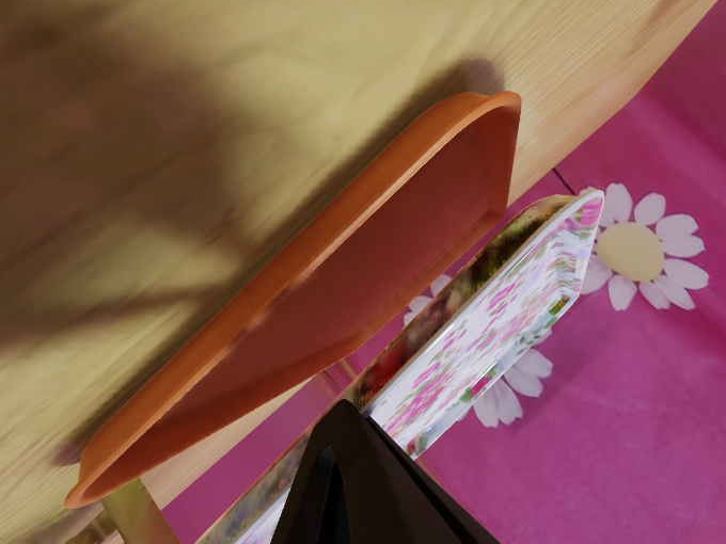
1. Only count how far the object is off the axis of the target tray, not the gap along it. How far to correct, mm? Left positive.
-3.8 mm
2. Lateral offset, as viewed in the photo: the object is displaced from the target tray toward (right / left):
Left
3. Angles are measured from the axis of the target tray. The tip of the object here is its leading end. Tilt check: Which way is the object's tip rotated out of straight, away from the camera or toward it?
The tip is rotated 15° away from the camera.
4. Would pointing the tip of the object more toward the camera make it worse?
No
